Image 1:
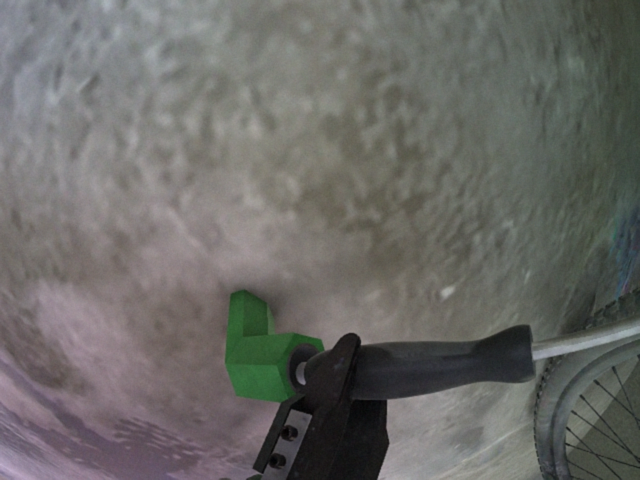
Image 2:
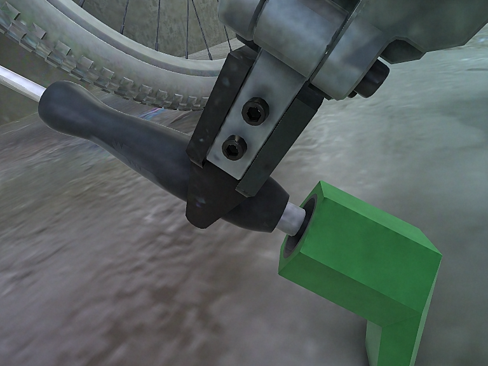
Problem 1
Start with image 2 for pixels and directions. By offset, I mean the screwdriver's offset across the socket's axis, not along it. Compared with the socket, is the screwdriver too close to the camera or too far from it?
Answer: Too close
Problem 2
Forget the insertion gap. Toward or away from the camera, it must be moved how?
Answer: Away from the camera
